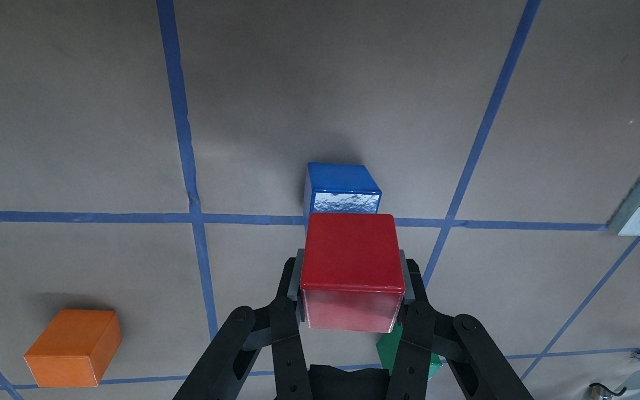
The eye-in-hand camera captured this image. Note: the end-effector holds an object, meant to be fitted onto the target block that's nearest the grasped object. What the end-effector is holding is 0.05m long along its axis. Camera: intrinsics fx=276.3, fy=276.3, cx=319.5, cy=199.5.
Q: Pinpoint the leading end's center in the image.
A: [349, 237]
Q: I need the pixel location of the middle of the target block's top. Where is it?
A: [343, 220]
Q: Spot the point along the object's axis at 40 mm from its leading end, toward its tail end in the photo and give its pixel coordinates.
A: [350, 295]
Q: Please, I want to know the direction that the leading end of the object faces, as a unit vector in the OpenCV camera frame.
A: [0.07, -0.68, 0.73]
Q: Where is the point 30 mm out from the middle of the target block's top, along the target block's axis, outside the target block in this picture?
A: [352, 247]
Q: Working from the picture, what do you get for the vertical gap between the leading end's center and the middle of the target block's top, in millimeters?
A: 22 mm
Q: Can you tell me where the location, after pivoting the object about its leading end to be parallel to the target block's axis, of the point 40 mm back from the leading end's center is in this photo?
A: [365, 284]
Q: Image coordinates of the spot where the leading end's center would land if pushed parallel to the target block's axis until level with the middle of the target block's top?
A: [343, 218]
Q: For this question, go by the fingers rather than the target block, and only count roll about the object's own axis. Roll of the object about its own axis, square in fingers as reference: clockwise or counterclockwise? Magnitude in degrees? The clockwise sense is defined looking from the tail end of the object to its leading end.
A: Clockwise, 2.8°
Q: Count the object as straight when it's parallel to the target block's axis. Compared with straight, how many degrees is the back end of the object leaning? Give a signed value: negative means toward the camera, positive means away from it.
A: +9.6°
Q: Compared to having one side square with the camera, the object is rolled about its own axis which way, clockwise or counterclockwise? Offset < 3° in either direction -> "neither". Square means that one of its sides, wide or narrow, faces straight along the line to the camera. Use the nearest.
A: neither
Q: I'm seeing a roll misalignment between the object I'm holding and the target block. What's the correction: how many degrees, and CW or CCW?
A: 8.8° CW
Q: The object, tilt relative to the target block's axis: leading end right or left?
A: Right
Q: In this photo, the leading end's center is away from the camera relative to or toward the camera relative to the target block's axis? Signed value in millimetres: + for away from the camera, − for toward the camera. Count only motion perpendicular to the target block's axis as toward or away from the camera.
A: -2
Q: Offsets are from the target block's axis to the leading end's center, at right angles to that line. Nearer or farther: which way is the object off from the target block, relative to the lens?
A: Nearer
